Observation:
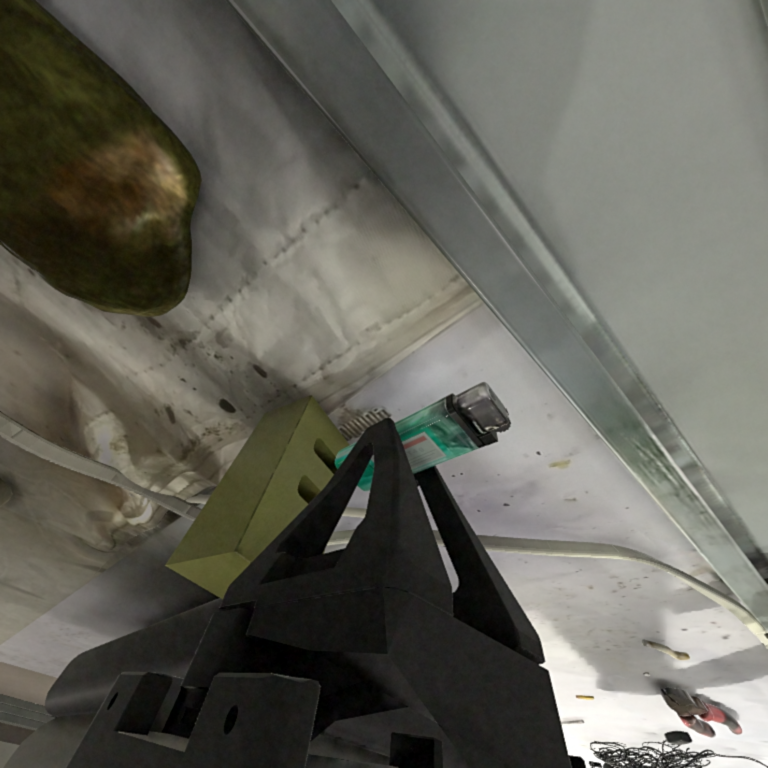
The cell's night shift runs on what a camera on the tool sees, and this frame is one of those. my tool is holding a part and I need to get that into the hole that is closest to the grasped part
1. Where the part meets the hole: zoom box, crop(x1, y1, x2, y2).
crop(220, 280, 570, 630)
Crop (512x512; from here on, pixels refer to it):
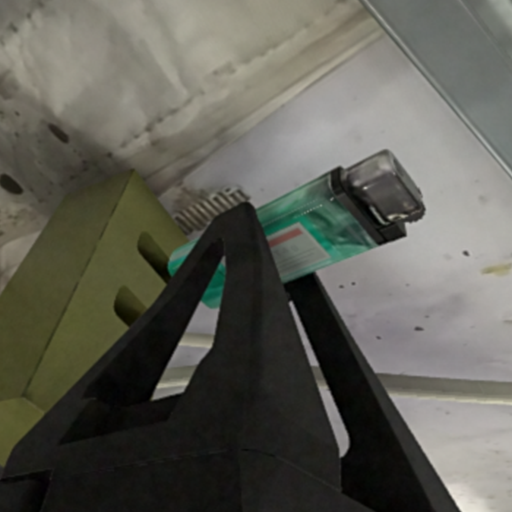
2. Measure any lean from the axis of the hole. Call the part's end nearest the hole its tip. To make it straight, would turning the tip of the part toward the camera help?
Yes
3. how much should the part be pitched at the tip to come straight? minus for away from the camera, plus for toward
+12°
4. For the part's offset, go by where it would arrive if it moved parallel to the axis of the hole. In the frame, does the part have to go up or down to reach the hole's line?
It has to go down in the frame.
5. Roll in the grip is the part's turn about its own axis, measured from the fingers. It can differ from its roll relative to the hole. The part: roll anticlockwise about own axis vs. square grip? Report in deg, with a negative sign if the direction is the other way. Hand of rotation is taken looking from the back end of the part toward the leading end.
-6
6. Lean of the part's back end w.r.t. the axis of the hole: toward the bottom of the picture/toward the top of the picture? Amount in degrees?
Up, 6°
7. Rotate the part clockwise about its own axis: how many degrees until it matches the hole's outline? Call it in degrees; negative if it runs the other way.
-3
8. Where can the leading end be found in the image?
(193, 280)
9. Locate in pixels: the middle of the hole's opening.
(138, 317)
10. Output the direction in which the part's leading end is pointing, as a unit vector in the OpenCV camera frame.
[-0.75, 0.45, 0.48]
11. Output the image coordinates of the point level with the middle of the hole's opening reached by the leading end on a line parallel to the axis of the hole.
(132, 296)
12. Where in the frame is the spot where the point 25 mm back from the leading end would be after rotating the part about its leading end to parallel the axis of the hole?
(259, 262)
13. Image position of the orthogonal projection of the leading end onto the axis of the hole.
(199, 301)
